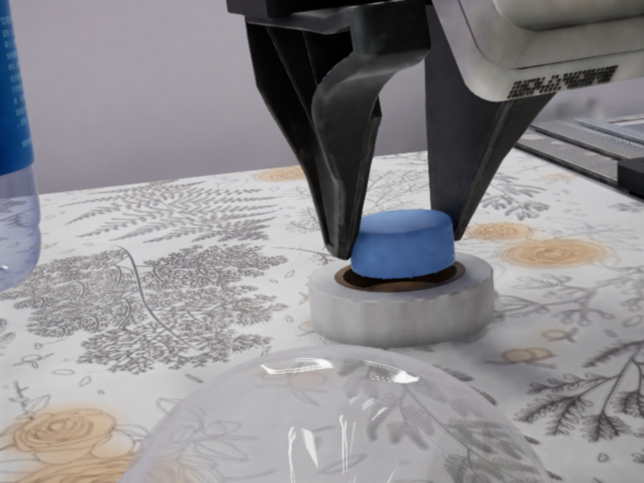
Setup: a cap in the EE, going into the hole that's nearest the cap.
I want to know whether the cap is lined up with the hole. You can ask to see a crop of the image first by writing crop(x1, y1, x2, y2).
crop(270, 140, 520, 390)
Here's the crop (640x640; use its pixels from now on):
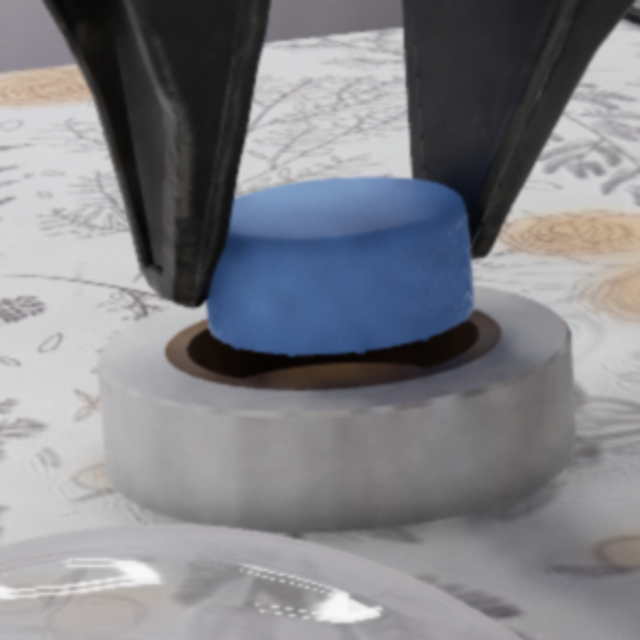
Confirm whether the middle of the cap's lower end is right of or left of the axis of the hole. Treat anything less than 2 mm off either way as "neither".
neither
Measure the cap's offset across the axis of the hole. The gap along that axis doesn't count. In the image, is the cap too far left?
No
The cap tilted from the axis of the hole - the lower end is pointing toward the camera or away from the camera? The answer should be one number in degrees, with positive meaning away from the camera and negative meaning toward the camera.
0
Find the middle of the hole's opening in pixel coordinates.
[332, 340]
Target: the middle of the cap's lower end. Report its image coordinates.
[341, 317]
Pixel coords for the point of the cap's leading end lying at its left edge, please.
[208, 328]
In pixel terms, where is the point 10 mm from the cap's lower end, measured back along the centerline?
[334, 238]
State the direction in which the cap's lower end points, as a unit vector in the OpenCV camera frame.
[0.10, 0.96, 0.25]
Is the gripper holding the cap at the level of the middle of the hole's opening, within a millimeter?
No
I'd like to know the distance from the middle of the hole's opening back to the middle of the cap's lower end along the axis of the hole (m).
0.0033 m
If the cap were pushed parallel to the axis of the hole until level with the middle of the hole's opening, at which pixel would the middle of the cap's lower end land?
[343, 342]
